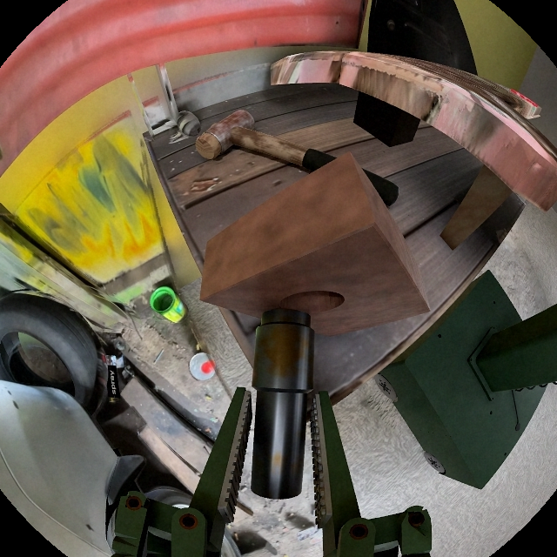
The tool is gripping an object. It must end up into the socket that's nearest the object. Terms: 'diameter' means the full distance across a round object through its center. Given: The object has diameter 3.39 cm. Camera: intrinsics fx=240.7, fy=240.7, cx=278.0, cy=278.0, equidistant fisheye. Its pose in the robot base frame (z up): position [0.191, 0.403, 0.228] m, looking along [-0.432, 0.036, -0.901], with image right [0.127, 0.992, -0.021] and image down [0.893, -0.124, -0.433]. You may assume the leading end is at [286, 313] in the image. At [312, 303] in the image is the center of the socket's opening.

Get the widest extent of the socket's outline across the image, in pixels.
66 px
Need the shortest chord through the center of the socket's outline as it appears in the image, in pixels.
22 px
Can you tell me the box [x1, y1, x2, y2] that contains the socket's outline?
[279, 290, 344, 313]
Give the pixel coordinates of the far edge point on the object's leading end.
[287, 320]
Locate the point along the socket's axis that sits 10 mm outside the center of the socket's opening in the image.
[313, 320]
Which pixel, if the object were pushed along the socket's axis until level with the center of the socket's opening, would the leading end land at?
[286, 309]
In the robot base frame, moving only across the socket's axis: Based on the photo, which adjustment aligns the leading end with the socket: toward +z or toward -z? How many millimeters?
+z, 9.3 mm
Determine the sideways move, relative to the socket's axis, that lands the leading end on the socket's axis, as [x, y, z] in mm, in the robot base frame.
[1.5, 14.5, 9.3]
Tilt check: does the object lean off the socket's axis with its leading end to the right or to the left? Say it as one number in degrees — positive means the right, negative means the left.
5
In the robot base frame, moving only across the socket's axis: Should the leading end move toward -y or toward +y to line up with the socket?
+y
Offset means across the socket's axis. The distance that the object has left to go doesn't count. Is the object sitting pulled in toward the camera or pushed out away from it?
Pushed out away from the camera, 8.2 mm.
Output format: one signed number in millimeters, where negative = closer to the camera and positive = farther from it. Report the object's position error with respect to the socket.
8.2
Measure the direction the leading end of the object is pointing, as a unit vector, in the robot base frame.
[-0.98, 0.18, -0.01]
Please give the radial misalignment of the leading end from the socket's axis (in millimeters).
17.3 mm
